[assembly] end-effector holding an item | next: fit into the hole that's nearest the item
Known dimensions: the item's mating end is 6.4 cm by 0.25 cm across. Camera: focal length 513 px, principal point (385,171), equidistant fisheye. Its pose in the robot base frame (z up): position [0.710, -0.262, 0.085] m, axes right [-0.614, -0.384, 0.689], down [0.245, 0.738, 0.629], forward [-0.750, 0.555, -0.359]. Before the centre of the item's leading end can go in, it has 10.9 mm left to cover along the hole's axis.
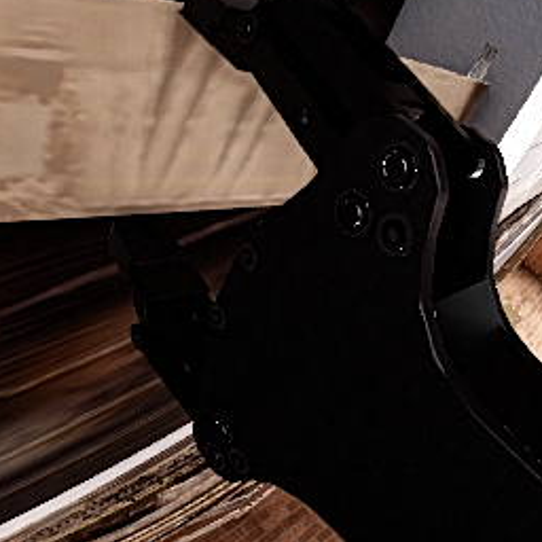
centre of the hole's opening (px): (459,105)
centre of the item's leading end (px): (453,140)
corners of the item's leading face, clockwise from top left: (486,82), (490,85), (421,194), (418,191)
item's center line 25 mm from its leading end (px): (424,138)
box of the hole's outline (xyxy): [424, 42, 498, 162]
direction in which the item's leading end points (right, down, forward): [0.61, -0.01, 0.79]
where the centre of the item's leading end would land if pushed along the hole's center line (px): (464,136)
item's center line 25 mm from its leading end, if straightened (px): (423,151)

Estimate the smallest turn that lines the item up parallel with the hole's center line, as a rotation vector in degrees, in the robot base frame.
[0, -8, 11]

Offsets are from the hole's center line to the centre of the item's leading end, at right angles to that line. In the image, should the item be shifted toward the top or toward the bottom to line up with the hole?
Toward the top

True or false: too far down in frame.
True

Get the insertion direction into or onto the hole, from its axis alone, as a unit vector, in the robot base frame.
[-1.00, 0.00, 0.00]

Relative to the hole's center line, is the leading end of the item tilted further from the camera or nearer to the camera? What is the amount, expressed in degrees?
further, 4.4°

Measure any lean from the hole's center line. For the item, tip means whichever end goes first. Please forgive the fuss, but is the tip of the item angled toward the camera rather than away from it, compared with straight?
No

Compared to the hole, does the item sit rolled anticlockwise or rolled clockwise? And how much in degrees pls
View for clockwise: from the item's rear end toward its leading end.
anticlockwise, 3.0°

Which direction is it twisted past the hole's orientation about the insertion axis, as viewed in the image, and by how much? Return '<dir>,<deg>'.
counterclockwise,3.0

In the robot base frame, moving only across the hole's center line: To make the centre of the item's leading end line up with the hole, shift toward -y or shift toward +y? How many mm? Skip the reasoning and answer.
-y, 11.4 mm

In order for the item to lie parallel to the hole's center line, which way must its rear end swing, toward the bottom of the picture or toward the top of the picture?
down

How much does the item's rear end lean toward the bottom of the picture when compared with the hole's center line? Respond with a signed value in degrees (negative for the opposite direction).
-13.0
